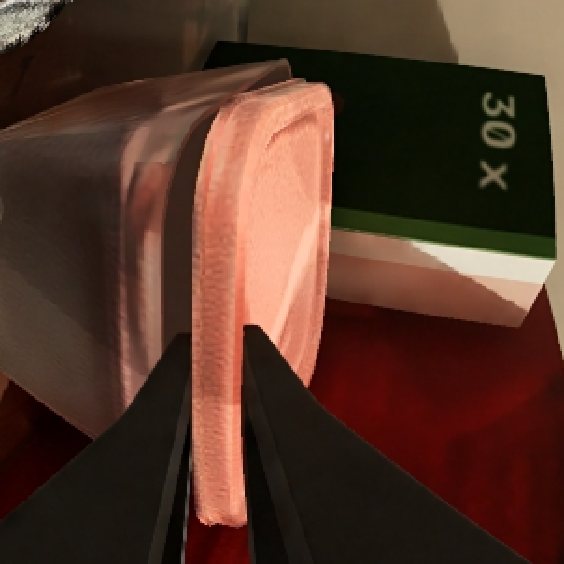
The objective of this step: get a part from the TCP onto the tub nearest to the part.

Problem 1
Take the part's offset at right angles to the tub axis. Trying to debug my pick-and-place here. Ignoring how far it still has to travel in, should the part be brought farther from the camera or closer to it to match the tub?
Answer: Closer

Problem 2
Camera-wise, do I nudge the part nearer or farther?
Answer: nearer

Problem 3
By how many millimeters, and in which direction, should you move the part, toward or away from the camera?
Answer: 5.7 mm toward the camera

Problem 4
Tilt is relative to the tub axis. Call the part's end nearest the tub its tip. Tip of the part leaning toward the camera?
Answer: No

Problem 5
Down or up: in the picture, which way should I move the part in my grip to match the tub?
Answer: up

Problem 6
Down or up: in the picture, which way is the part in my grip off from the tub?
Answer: down

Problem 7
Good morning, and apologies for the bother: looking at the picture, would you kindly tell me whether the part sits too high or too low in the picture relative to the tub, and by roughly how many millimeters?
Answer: Too low, by 3.8 mm

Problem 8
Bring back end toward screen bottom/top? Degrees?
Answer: Toward screen bottom, 4°

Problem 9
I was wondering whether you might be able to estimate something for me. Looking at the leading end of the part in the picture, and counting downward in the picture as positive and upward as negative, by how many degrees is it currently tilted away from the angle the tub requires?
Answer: +4°
